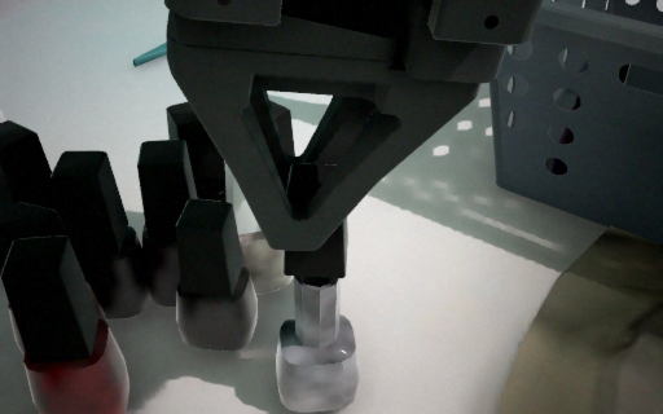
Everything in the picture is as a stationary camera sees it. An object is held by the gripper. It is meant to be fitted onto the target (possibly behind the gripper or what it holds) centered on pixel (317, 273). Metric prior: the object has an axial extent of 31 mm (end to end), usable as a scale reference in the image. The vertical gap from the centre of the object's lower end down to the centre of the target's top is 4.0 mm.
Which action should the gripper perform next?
Shift the object 4.2 mm to the near side. Then push it straight on.
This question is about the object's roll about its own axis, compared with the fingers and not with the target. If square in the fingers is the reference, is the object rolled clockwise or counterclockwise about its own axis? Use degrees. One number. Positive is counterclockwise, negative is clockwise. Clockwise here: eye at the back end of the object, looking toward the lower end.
-8.8
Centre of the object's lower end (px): (316, 255)
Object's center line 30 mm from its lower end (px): (316, 181)
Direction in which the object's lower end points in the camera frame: [-0.01, 0.77, 0.64]
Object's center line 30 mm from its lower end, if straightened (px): (316, 180)
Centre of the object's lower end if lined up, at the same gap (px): (317, 264)
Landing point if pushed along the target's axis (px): (316, 264)
